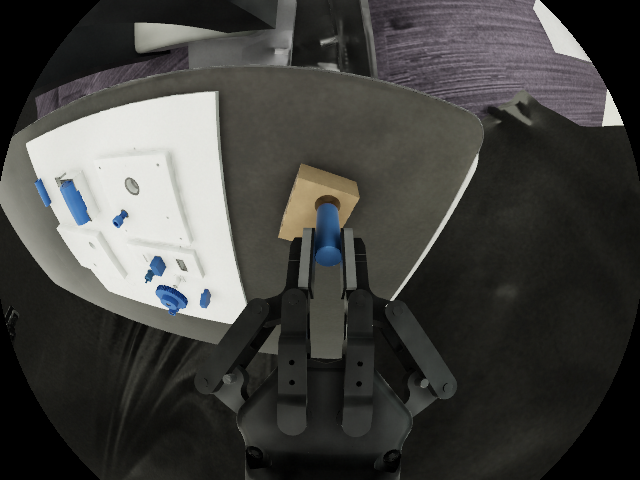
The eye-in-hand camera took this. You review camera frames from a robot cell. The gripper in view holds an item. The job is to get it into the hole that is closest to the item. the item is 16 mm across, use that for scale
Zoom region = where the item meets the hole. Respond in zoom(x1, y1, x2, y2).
zoom(260, 160, 390, 290)
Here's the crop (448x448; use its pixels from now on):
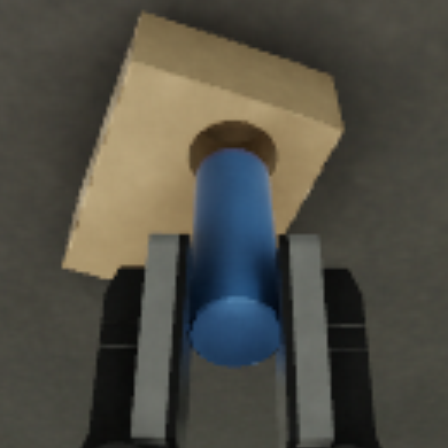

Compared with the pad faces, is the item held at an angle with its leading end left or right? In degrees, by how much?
Left, 1 degree

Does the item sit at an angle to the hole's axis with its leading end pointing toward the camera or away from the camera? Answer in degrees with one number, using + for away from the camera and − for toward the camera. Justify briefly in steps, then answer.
Leading end at (232, 178)
30 mm back along its center line: (234, 263)
If it were straight, that would be at (233, 275)
The difference has a component of 11.7 px toward the camera
At about 3.86 px/mm, that's 11.7 / 3.86 = 3.0 mm
Its back end leans asin(3.0 / 30) = 6° that way, so its leading end points away from the camera
=> 6

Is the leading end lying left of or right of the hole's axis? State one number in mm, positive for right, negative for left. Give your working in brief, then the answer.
Leading end at (232, 178), hole at (232, 158)
Gap along the axis ≈ 7.6 mm
Pushed straight in, it lands at (232, 158)
Its miss has a component of 0.6 px left
Scale that way ≈ 4.46 px/mm
Offset = 0.6 / 4.46 = 0.1 mm
=> -0.1
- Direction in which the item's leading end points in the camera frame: [0.02, -0.62, 0.78]
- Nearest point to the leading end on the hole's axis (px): (232, 178)
